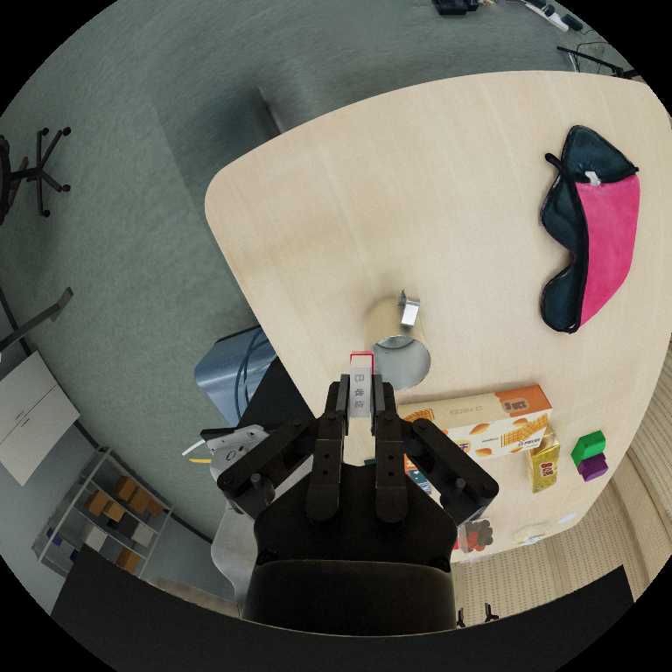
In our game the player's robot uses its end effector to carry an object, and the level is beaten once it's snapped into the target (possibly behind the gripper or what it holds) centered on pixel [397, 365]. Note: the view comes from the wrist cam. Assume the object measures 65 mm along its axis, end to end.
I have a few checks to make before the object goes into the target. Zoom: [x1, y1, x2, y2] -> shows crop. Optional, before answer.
[260, 270, 460, 470]
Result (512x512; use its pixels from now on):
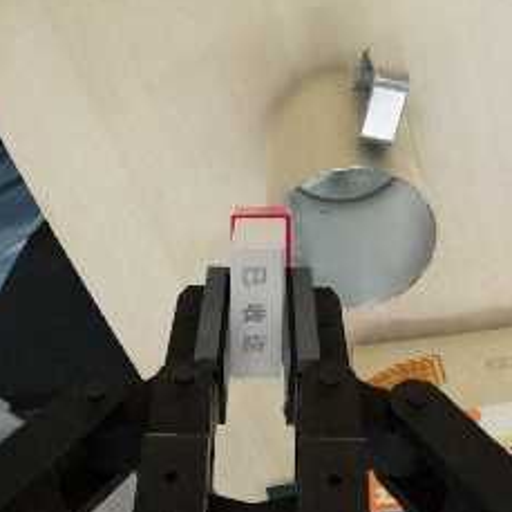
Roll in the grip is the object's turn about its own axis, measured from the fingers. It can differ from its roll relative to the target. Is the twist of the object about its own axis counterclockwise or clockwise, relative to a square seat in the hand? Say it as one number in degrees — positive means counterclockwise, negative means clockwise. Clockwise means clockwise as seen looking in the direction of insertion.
+1
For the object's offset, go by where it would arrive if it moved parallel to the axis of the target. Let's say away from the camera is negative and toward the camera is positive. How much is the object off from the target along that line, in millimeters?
+7.4 mm
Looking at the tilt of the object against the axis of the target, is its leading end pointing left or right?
left
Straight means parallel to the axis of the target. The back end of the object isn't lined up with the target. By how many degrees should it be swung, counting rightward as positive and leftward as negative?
-3°
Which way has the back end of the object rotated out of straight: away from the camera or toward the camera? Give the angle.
Toward the camera, 26°
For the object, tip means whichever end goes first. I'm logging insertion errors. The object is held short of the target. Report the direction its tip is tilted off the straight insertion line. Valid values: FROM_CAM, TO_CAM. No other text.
FROM_CAM
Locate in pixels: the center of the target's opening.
(351, 243)
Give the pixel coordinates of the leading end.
(262, 264)
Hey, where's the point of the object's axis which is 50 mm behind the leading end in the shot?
(258, 300)
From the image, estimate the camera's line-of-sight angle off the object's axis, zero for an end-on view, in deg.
11°
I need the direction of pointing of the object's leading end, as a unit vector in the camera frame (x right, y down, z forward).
[0.12, -0.06, 0.99]
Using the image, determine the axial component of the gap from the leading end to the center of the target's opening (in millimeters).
21.2 mm
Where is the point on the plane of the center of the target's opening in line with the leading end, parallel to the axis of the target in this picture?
(265, 227)
